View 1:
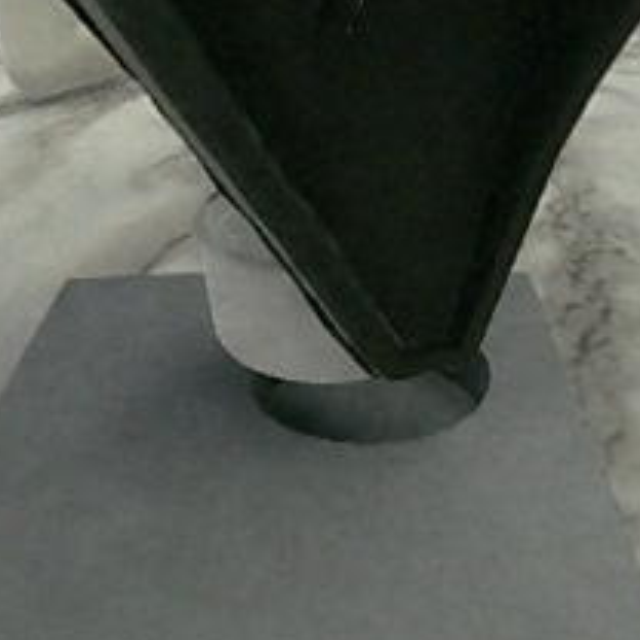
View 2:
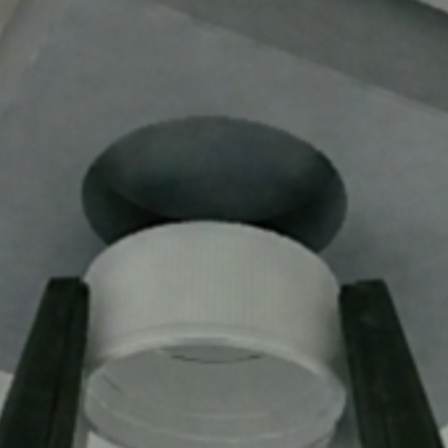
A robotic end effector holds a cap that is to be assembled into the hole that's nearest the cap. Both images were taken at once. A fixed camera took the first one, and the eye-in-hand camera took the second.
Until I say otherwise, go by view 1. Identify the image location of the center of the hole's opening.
(368, 367)
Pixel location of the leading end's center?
(338, 314)
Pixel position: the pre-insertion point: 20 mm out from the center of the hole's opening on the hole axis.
(371, 224)
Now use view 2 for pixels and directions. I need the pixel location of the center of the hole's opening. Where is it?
(213, 204)
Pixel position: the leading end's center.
(210, 287)
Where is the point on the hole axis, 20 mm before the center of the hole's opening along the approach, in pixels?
(209, 351)
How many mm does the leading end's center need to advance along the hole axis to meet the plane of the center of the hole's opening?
9 mm
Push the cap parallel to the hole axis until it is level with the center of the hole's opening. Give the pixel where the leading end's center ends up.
(212, 225)
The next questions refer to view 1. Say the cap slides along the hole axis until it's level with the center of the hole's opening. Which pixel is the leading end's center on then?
(338, 375)
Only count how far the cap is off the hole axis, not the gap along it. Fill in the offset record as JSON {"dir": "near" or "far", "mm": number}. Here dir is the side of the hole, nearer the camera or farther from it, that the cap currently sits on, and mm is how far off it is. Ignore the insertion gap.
{"dir": "near", "mm": 2}
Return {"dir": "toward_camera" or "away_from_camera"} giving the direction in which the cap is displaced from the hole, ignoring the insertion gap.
{"dir": "toward_camera"}
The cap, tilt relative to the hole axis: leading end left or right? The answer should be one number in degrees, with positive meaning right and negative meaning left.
3
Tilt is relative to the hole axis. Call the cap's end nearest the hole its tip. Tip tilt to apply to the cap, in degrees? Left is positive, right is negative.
+3°
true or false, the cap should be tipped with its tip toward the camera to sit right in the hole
true
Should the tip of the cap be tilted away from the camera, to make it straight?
No
